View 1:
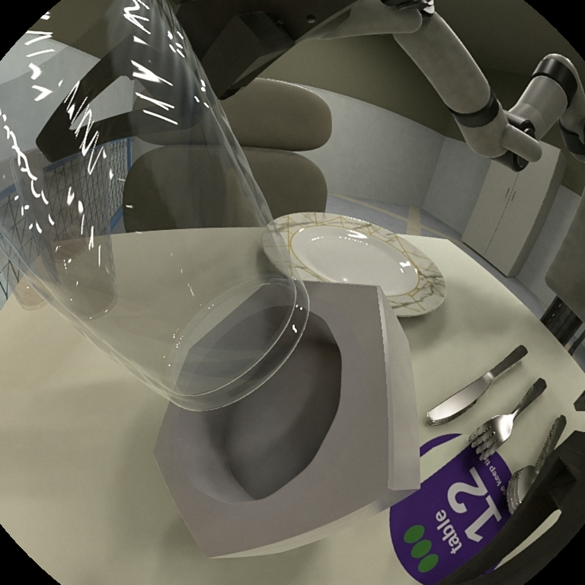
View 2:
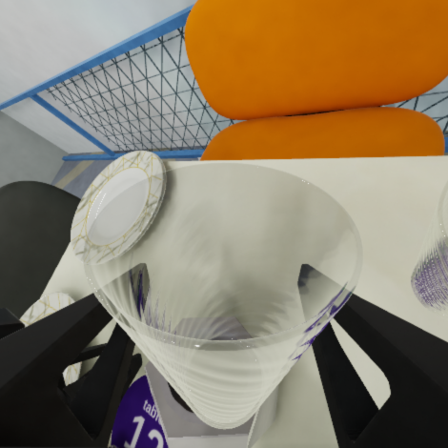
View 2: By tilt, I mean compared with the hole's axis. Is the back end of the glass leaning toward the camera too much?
Yes
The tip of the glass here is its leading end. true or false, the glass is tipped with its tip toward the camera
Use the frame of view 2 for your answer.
false
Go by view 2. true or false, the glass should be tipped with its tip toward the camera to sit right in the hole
true
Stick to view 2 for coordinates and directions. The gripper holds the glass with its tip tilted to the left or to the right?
The tip is tilted to the right.
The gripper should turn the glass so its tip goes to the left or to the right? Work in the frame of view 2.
So the tip goes to the left.
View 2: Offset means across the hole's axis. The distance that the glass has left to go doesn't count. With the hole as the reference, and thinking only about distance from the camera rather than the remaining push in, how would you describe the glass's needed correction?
Further from the camera
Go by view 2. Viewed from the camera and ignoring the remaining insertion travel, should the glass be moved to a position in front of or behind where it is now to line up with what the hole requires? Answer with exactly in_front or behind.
behind
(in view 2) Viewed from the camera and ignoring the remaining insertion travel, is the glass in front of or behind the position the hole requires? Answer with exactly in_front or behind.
in_front
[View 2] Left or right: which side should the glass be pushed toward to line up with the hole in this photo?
left
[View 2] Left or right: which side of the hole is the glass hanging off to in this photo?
right
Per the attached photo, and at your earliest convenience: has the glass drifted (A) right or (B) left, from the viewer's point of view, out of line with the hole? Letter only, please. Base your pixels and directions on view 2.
A
